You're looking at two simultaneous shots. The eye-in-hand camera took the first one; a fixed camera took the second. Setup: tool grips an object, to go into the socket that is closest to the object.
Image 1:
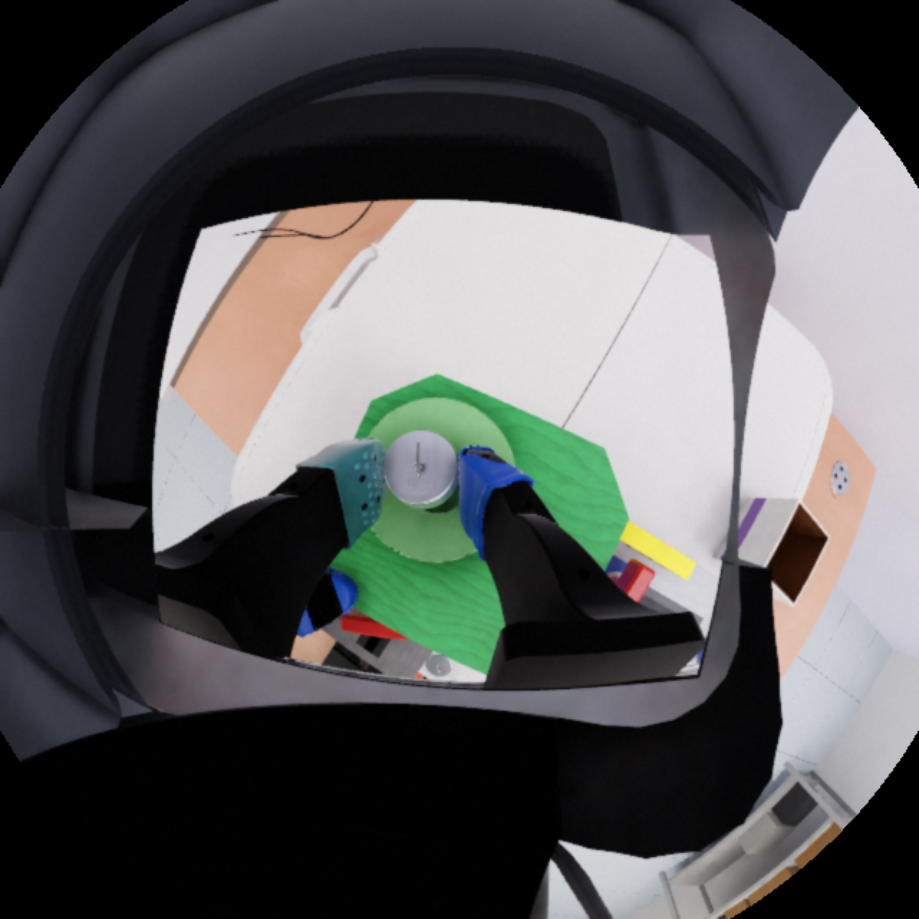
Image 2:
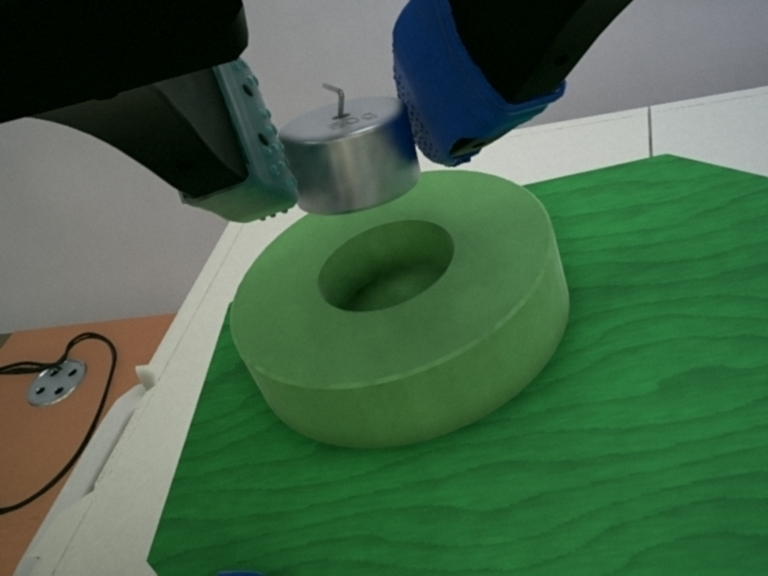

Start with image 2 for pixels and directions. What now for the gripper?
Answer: Tilt the object's back end 7° left and 10° closer to the camera, pivoting on its leading end. Then push it straight in.
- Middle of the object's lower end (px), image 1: (423, 474)
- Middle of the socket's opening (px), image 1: (431, 479)
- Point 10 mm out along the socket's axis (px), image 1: (426, 479)
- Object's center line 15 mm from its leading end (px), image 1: (419, 466)
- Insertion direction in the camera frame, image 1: [0.14, 0.07, 0.99]
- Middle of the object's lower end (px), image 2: (359, 190)
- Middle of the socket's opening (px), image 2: (384, 263)
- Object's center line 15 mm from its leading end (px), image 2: (340, 115)
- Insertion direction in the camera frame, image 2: [0.31, 0.75, 0.58]
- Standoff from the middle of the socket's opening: 16.9 mm
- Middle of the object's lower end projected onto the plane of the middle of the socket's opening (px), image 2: (386, 258)
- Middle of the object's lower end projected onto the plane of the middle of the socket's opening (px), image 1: (433, 476)
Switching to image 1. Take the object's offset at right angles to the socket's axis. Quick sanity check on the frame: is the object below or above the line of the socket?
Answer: Above
